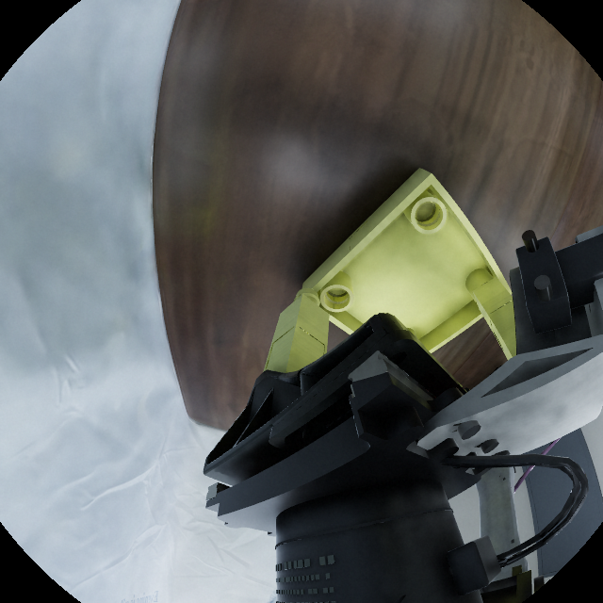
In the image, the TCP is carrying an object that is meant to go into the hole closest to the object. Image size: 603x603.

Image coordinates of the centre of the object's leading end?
[307, 296]
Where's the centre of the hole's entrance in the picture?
[336, 298]
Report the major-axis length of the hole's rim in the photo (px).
26 px
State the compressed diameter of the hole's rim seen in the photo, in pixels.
21 px
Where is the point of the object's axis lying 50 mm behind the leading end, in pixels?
[300, 334]
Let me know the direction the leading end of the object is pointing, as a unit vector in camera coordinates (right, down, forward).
[0.13, -0.59, 0.80]
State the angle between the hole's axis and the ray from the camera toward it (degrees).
36°
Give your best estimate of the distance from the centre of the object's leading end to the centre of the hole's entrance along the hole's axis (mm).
4.1 mm
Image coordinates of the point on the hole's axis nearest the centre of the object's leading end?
[337, 301]
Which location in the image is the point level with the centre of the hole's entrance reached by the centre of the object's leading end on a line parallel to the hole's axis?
[307, 294]
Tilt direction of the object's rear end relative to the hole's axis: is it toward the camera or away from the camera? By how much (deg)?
0°
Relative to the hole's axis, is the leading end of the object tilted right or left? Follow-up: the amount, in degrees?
right, 1°
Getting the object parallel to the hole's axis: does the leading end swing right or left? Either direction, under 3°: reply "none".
none
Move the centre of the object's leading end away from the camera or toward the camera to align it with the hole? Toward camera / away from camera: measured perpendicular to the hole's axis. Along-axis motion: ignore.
away
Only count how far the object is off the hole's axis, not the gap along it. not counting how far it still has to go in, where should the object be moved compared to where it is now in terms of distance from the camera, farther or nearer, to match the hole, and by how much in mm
farther, 3.2 mm
